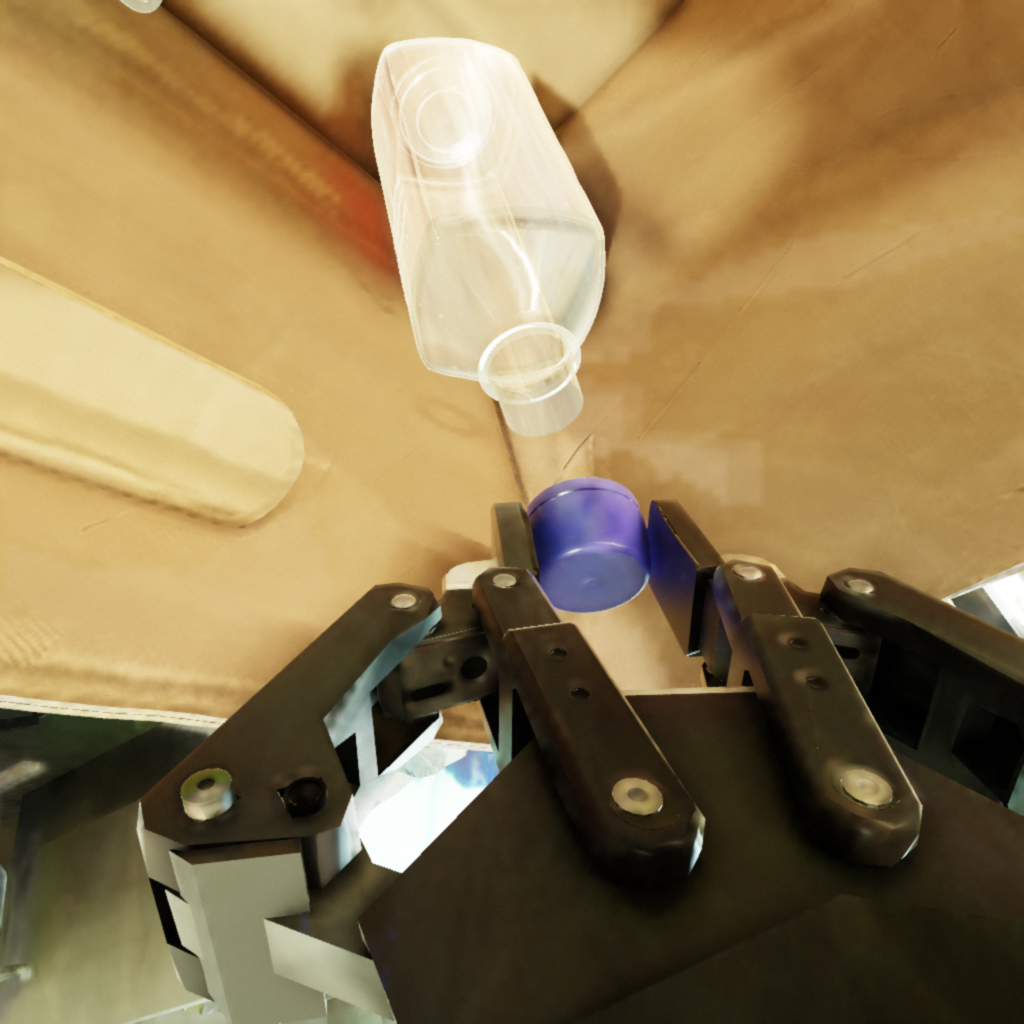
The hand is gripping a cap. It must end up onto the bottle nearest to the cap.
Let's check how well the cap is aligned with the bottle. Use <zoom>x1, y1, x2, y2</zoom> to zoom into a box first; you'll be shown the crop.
<zoom>460, 300, 760, 600</zoom>
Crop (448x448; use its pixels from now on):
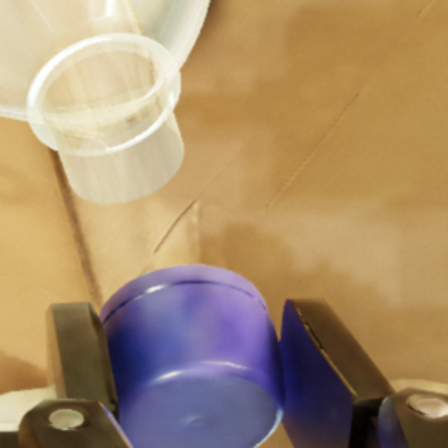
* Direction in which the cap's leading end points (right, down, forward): [-0.06, -0.75, 0.66]
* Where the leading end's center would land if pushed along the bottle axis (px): (128, 167)
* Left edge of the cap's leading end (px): (98, 340)
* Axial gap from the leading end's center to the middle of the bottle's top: 36.9 mm
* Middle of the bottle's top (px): (126, 165)

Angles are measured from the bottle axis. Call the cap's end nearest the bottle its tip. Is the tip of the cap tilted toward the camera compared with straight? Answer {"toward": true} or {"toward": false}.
{"toward": false}

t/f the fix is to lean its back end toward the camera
false
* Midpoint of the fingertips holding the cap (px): (187, 348)
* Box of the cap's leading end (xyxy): [95, 261, 266, 374]
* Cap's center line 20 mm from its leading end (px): (196, 414)

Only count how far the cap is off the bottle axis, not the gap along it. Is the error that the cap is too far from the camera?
Yes

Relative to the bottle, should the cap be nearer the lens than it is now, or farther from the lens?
Nearer
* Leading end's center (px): (180, 321)
